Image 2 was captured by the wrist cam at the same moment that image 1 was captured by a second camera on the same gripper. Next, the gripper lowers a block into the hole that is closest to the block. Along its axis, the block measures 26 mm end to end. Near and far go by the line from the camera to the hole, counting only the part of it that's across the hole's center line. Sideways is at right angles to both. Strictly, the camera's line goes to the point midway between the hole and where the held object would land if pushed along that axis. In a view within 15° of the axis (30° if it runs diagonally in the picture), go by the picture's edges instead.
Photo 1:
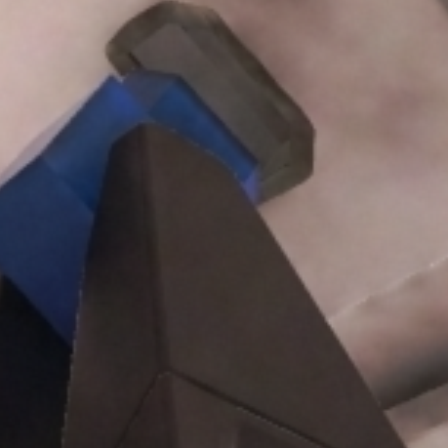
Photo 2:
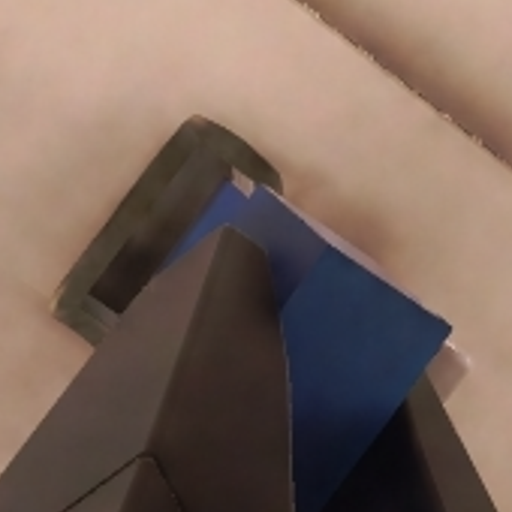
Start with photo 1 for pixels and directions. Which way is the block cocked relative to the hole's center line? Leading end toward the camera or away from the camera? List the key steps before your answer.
Leading end at (188, 142)
20 mm back along its center line: (105, 248)
If it were straight, that would be at (92, 256)
The difference has a component of 13.9 px toward the camera
At about 8.19 px/mm, that's 13.9 / 8.19 = 1.7 mm
Its rear end leans asin(1.7 / 20) = 5° that way, so its leading end points away from the camera
=> away
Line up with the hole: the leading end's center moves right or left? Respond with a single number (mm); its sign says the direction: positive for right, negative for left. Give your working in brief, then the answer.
Leading end at (188, 142), hole at (218, 101)
Gap along the axis ≈ 8.3 mm
Pushed straight in, it lands at (224, 100)
Its miss has a component of 4.0 px right
Scale that way ≈ 10.18 px/mm
Offset = 4.0 / 10.18 = 0.4 mm
=> -0.4
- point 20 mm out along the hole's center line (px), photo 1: (127, 206)
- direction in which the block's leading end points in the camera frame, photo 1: [0.44, -0.49, 0.75]
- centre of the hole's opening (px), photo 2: (180, 254)
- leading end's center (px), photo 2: (204, 286)
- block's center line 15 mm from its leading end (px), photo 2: (258, 351)
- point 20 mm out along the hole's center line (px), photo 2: (231, 321)
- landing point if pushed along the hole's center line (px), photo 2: (184, 260)
